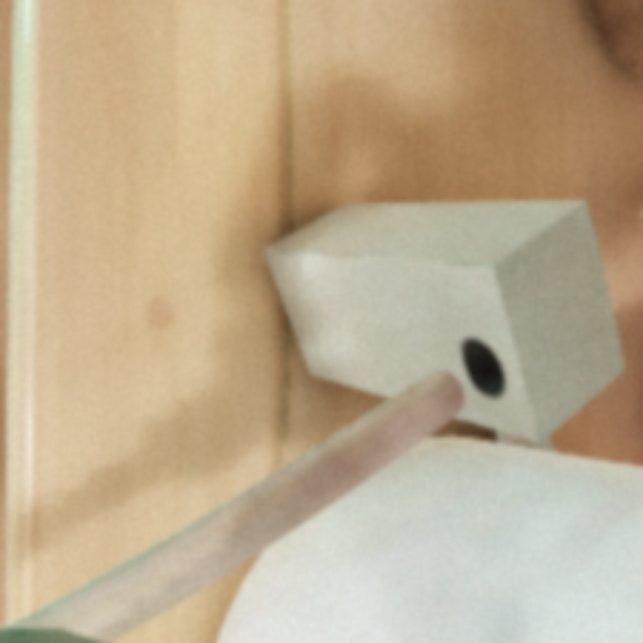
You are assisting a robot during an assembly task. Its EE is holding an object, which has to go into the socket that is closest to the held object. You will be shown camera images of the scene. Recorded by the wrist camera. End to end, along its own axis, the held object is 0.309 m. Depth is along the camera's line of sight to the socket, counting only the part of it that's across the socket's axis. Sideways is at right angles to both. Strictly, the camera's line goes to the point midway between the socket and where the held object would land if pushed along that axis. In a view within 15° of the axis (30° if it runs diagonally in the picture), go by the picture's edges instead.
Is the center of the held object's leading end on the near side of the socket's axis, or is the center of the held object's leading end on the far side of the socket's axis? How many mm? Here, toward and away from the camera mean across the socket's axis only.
0 mm

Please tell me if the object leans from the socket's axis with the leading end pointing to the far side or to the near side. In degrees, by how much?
far side, 4.5°

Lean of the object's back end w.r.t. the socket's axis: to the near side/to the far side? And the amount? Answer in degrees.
near side, 4.5°

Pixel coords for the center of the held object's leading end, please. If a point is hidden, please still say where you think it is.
[452, 387]

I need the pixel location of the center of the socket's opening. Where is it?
[482, 368]

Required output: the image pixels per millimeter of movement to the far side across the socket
2.4

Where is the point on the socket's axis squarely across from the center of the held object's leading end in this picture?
[453, 389]

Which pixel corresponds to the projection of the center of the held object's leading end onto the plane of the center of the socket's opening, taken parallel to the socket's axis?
[481, 366]
